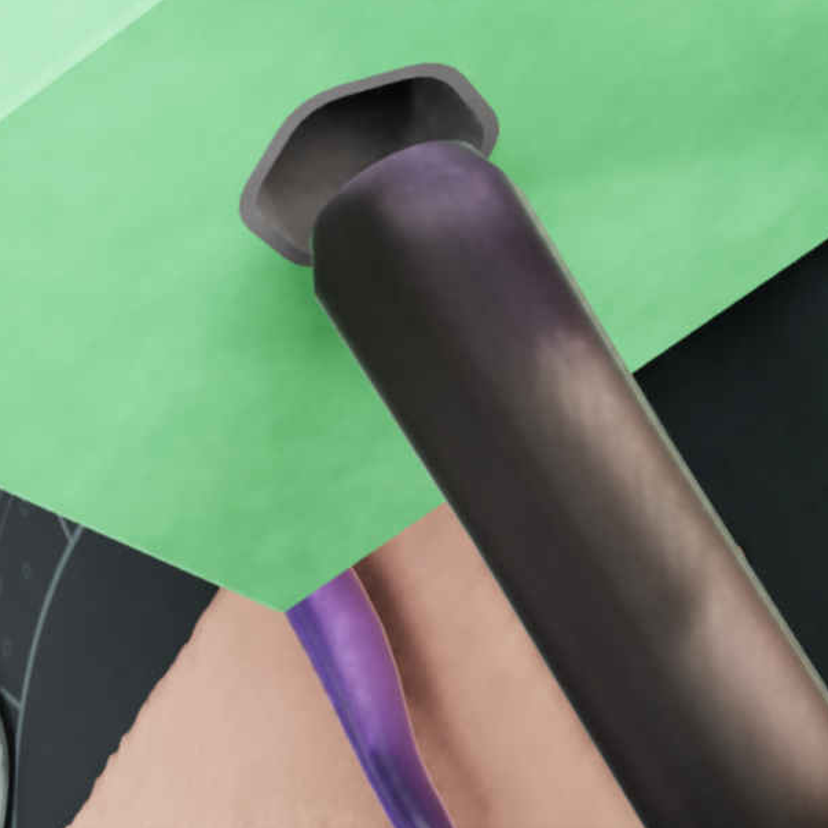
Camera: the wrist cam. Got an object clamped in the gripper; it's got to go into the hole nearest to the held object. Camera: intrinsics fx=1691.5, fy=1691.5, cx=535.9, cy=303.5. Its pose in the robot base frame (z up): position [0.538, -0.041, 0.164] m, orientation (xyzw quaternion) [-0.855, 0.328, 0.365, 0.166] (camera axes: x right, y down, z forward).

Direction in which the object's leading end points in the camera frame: [-0.50, -0.78, 0.38]
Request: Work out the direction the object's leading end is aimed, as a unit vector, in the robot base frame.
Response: [0.08, 0.99, 0.15]
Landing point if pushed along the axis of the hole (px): [366, 152]
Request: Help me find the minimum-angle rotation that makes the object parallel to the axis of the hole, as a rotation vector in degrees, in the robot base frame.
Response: [-8, 0, 5]
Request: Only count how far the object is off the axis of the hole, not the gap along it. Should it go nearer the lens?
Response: No
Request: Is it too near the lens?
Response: Yes
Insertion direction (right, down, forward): [-0.44, -0.73, 0.52]
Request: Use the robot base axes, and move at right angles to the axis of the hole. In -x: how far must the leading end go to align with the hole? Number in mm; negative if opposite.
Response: 1.8
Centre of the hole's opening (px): [372, 169]
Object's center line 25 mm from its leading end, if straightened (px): [518, 421]
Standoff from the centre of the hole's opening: 4.7 mm
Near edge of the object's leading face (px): [365, 149]
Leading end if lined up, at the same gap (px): [394, 208]
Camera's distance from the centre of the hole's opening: 14.7 cm
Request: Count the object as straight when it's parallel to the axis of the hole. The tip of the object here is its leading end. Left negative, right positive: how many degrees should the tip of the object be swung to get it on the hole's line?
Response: 1.9°
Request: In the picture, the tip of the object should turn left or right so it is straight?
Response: right
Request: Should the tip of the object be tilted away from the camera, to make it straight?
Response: Yes
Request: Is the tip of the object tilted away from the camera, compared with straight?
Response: No
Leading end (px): [388, 191]
